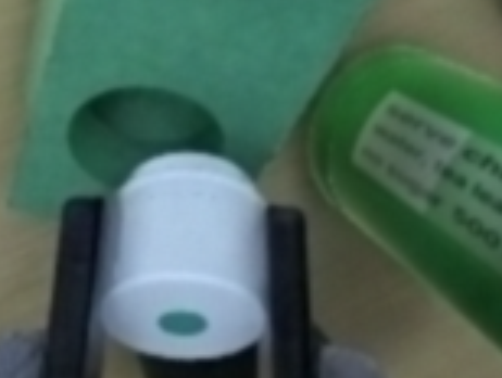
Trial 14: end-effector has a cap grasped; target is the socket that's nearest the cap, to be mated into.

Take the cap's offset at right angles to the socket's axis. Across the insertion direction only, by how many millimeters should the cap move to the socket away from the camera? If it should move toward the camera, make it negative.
+2 mm

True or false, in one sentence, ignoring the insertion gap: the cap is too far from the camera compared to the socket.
False, it is not too far from the camera.

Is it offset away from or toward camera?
Toward

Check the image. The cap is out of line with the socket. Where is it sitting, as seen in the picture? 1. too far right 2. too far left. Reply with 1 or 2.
1
